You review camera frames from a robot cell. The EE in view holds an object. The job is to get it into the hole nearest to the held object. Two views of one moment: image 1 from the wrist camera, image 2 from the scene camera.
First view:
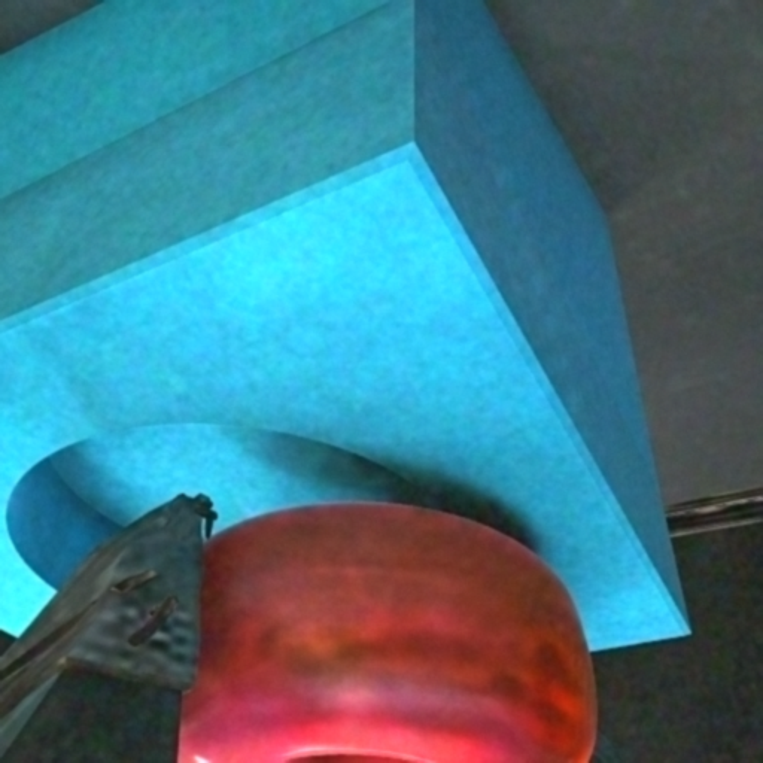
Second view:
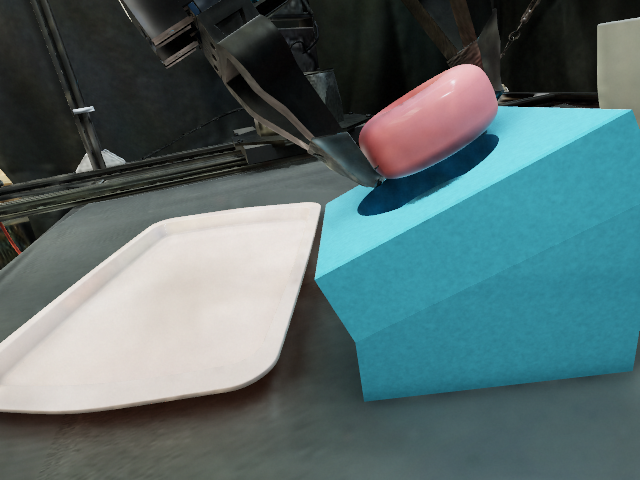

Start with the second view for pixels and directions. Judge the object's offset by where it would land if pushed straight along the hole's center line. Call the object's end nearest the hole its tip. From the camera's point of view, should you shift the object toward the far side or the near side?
The near side
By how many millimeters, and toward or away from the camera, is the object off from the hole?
15.9 mm away from the camera.
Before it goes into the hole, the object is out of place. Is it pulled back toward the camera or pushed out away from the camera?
Pushed out
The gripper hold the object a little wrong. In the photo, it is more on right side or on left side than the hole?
Right side
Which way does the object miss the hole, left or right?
right
